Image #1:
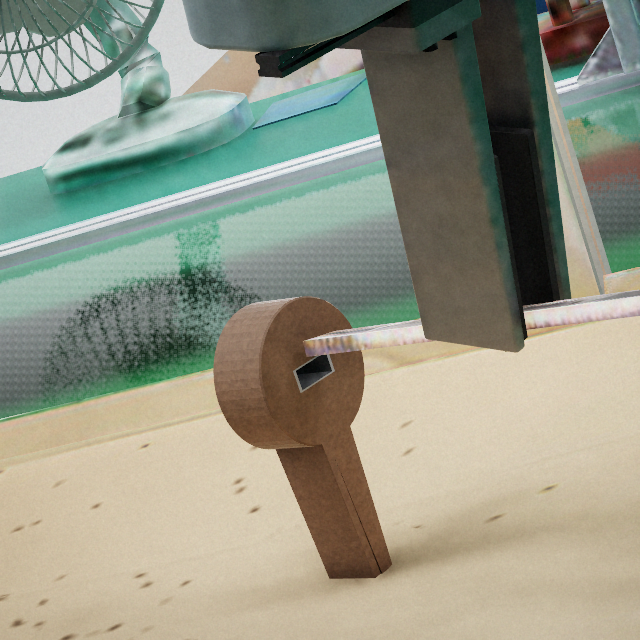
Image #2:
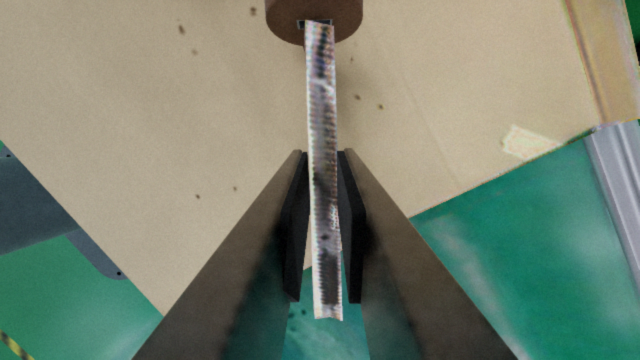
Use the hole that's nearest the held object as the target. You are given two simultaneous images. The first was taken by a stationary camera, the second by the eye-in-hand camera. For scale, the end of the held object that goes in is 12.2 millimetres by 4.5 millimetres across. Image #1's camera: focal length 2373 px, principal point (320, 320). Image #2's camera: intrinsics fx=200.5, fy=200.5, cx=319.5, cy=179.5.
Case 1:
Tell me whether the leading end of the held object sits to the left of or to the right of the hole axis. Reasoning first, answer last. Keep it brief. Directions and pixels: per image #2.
Leading end at (318, 24), hole at (314, 24)
Gap along the axis ≈ 3.7 mm
Pushed straight in, it lands at (318, 14)
Its miss has a component of 4.1 px to the right
Scale that way ≈ 2.32 px/mm
Offset = 4.1 / 2.32 = 1.8 mm
Final answer: Right
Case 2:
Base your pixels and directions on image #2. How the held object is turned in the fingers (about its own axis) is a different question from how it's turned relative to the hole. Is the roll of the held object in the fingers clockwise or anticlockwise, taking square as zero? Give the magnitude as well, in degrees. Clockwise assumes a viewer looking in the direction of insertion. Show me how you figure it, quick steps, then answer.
Across its leading end, its midline runs from (304, 22) to (332, 25)
Square in the fingers, that would run from (304, 24) to (333, 23)
So it's rolled about 12° clockwise
Final answer: 12° clockwise
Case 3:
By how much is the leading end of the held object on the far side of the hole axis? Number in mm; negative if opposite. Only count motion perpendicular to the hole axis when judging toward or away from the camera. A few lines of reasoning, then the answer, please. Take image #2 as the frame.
Image #2: leading end at (318, 24), hole at (314, 24)
Image #1: leading end at (318, 344), hole at (314, 371)
Let g be the gap along the axis, d the offset away from image #2's camera, and s the offset to the right in image #2
s ≈ 1.8 mm
In image #2 it looks -0.1 mm out along the axis: 0.88 g + 0.47 d = -0.1
In image #1 it looks -7.4 mm across the axis (down is positive): 0.94 d - 0.35 s = -7.4
Solving: g = 3.7 mm, d = -7.2 mm
Final answer: -7.2
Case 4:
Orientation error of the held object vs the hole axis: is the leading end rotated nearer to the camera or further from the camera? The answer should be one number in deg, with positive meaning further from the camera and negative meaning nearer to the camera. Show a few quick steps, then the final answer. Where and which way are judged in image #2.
If it were straight, the held object would be seen about 62° from end-on
It's seen about 61° from end-on
Its back end leans 62 - 61 = 1° nearer to the camera, so its leading end points further from the camera
Final answer: +1
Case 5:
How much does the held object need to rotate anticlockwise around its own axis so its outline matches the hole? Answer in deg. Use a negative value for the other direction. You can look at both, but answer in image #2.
+10
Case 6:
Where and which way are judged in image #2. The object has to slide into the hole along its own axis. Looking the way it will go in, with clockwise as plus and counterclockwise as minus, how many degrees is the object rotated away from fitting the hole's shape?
+10°
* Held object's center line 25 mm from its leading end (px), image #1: (383, 335)
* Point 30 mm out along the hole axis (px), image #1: (392, 363)
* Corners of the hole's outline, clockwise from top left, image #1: (295, 371), (325, 351), (332, 370), (302, 390)
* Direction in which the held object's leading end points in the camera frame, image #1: [-0.71, 0.10, 0.70]
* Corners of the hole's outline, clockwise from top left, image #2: (298, 20), (330, 20), (329, 27), (299, 28)
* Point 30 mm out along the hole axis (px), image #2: (316, 95)
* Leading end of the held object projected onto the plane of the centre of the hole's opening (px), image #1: (309, 345)
